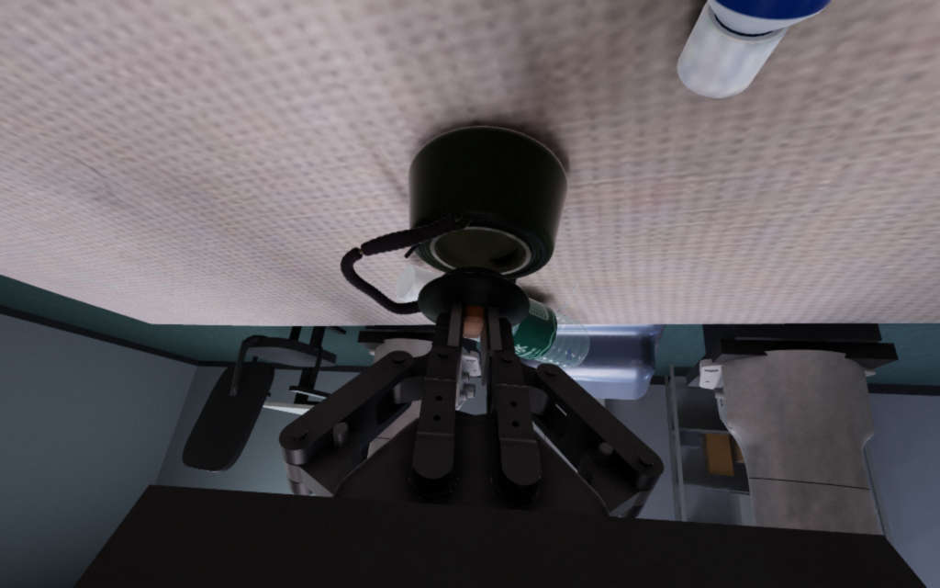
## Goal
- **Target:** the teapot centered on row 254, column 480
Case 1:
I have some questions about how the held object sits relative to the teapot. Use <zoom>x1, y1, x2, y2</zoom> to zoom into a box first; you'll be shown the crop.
<zoom>400, 180, 560, 340</zoom>
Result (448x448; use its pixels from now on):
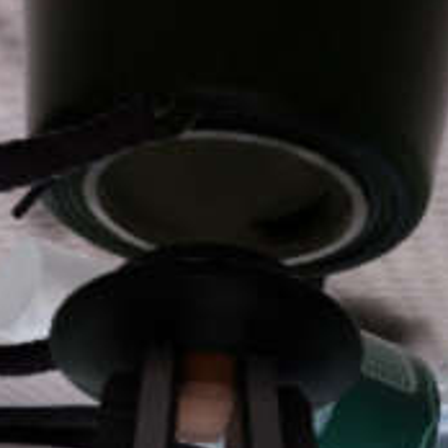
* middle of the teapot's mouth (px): x=224, y=207
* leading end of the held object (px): x=208, y=302
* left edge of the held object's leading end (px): x=104, y=294
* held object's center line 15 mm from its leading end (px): x=204, y=367
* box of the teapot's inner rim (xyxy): [95, 139, 353, 262]
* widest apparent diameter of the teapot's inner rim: 259 px
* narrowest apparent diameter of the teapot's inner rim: 122 px
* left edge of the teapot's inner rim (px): x=95, y=193
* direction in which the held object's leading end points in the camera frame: [0.06, -0.85, 0.53]
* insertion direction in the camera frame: [0.10, -0.92, 0.38]
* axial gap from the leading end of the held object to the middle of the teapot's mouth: 21.8 mm
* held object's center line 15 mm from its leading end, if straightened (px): x=201, y=372
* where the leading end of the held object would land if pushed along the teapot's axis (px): x=219, y=206

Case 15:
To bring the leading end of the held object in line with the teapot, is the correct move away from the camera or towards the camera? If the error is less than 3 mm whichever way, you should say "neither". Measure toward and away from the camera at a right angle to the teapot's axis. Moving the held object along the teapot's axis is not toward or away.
neither

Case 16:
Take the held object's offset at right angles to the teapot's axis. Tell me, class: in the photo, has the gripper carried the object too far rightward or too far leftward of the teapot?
It has carried it too far leftward.

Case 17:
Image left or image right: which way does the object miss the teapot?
Image left

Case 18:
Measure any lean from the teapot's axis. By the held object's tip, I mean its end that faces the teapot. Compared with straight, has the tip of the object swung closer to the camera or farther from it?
farther
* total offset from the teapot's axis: 1.0 mm
